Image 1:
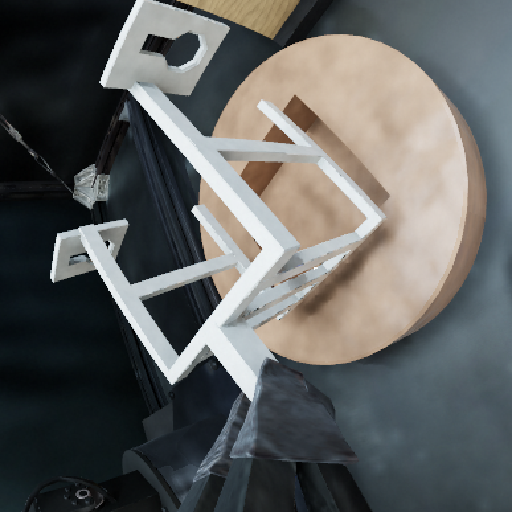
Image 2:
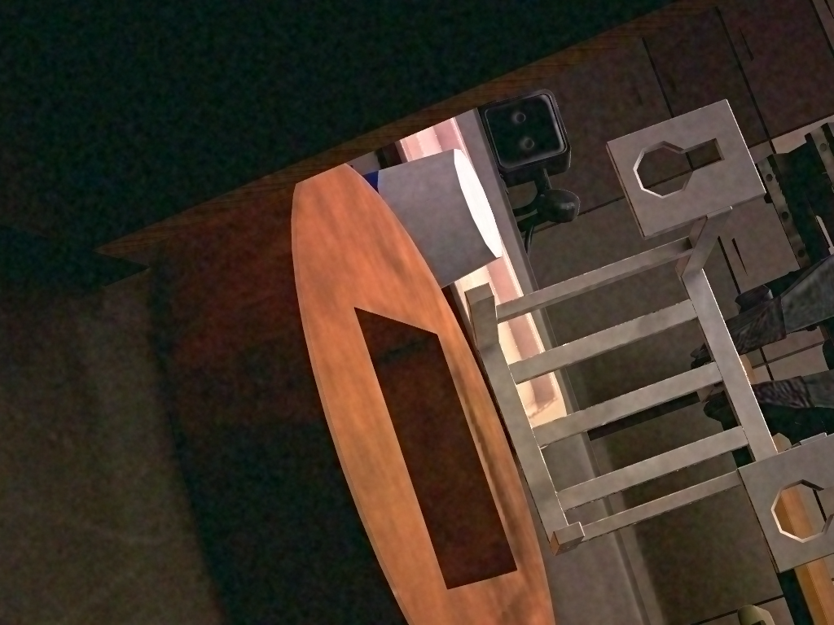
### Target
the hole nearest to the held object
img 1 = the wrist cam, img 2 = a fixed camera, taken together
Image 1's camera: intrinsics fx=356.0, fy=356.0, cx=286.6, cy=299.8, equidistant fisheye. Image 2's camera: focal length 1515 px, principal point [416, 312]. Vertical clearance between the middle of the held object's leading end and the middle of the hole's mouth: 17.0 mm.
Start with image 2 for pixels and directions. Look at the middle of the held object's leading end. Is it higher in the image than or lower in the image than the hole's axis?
lower
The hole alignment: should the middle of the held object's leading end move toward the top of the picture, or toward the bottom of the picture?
up
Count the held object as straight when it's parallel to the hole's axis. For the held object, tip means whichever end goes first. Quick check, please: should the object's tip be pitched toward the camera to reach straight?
No
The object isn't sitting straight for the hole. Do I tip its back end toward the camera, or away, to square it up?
Toward
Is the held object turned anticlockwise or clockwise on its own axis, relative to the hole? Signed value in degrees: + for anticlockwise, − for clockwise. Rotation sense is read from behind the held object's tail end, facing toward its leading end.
-1
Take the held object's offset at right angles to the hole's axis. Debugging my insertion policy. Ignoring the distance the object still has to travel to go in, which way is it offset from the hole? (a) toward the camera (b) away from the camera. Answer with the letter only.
b
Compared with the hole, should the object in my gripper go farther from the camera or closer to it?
It should go closer to the camera.
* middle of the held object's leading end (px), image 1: [278, 211]
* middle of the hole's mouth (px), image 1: [293, 194]
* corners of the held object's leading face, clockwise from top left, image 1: [271, 101], [388, 217], [286, 316], [200, 209]
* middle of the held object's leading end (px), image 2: [511, 433]
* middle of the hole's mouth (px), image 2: [441, 448]
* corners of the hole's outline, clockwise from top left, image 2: [353, 306], [437, 333], [518, 570], [447, 590]
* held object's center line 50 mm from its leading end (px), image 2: [684, 370]
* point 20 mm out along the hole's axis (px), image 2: [510, 422]
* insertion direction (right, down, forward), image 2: [-0.91, 0.35, 0.23]
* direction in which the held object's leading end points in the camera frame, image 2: [-0.94, 0.34, 0.00]
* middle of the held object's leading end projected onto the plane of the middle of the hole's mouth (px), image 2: [454, 453]
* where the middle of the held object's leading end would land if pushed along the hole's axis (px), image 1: [303, 213]
